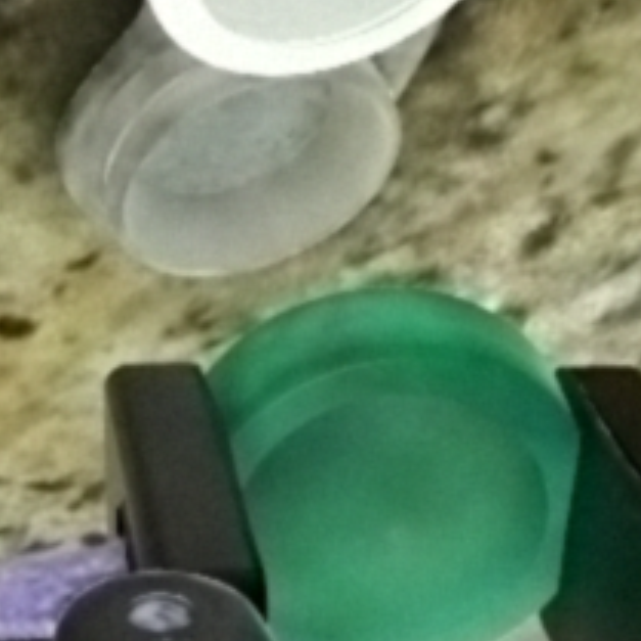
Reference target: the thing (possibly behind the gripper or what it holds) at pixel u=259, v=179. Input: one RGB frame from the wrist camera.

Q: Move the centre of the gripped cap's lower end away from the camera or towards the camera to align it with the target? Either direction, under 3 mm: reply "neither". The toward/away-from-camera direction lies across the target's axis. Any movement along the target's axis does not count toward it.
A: neither
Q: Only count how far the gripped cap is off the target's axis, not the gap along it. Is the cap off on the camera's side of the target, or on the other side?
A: the camera's side
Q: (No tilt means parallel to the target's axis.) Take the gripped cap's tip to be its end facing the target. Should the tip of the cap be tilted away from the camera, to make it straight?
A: No
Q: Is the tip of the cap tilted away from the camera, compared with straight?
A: Yes
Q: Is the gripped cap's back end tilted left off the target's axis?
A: Yes
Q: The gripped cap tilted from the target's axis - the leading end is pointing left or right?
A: Right
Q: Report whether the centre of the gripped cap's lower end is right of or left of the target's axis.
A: Left
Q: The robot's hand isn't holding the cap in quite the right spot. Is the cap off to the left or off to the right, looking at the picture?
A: It's off to the left.
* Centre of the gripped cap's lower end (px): (369, 451)
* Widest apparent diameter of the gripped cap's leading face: 396 px
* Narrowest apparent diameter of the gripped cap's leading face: 315 px
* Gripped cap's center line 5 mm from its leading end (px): (381, 491)
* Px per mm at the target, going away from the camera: 6.7
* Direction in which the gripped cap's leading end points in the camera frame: [-0.04, -0.47, 0.88]
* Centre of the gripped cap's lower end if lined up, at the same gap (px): (387, 453)
